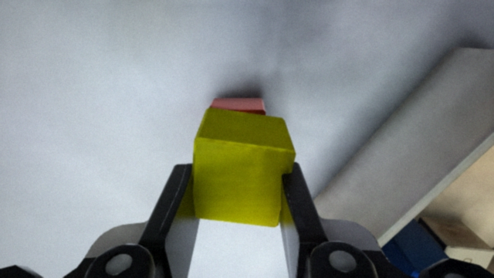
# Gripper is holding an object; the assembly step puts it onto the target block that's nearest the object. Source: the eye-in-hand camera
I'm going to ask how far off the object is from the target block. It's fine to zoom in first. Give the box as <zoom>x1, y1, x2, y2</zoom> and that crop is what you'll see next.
<zoom>140, 78, 340, 278</zoom>
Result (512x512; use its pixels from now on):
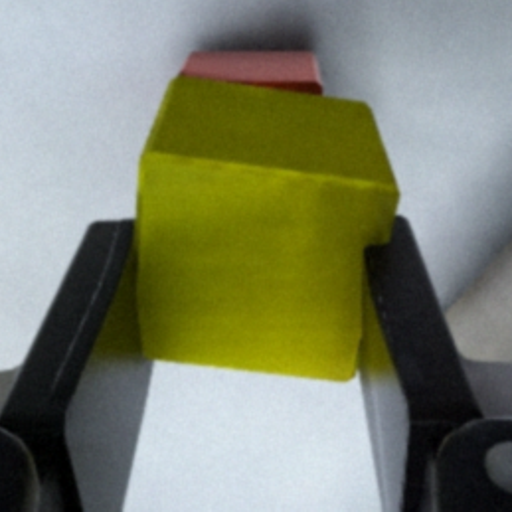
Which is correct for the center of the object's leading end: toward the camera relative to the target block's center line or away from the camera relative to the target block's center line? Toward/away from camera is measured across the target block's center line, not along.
toward
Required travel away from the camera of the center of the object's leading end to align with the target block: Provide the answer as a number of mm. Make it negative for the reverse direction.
+7
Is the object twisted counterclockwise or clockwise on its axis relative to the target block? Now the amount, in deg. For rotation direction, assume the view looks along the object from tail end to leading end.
clockwise, 8.8 deg
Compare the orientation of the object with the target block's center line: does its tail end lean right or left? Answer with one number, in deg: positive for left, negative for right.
-0.7
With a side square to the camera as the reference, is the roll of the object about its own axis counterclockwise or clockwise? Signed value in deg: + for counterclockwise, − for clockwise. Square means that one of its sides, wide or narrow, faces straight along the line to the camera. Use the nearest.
-5.9
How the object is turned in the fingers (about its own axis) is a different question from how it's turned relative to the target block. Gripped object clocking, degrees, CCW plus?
-10.0°
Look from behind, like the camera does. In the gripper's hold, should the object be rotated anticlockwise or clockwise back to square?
It should be rotated anticlockwise by 10.0 degrees.
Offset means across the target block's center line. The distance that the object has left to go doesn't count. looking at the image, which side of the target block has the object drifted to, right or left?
right
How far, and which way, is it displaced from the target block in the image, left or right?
2 mm right
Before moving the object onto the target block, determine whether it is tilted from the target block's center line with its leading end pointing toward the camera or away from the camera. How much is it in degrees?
toward, 4.8 deg
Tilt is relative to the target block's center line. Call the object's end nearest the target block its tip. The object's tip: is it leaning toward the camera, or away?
toward
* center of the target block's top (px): [247, 154]
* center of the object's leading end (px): [259, 176]
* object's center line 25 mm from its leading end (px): [255, 267]
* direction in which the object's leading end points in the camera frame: [0.00, -0.43, 0.90]
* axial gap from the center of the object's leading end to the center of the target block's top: 29 mm
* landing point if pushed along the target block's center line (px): [263, 119]
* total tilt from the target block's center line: 4.9 deg
